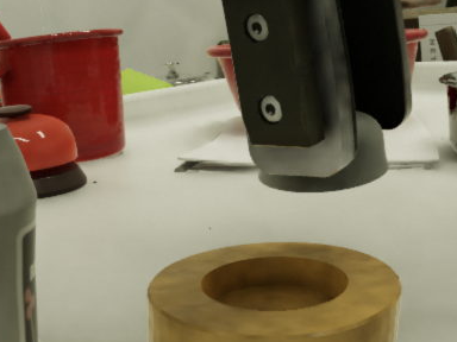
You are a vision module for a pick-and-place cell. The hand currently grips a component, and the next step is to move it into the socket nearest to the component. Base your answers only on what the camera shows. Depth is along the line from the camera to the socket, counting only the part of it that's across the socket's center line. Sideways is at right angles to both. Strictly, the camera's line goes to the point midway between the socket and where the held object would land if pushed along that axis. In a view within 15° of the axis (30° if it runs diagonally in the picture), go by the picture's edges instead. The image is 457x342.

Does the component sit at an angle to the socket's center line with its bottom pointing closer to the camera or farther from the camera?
Farther
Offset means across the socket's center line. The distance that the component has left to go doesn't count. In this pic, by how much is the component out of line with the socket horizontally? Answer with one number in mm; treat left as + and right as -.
-10.5 mm
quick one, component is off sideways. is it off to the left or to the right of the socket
to the right
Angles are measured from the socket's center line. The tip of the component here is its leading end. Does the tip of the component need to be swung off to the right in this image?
No.
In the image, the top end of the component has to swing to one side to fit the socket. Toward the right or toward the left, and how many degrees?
Toward the right, 3°
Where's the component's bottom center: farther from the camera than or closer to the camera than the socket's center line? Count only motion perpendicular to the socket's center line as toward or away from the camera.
Farther
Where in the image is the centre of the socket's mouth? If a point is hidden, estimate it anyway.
(274, 281)
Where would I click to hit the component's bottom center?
(323, 169)
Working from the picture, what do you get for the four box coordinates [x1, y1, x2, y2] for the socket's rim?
[200, 256, 348, 310]
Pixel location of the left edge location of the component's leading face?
(258, 175)
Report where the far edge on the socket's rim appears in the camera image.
(277, 256)
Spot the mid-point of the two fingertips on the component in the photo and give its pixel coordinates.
(336, 145)
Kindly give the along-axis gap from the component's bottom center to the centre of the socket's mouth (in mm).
18.7 mm
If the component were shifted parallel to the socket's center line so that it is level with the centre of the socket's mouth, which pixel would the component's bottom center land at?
(322, 253)
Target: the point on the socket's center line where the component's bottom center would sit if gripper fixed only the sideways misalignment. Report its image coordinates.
(274, 190)
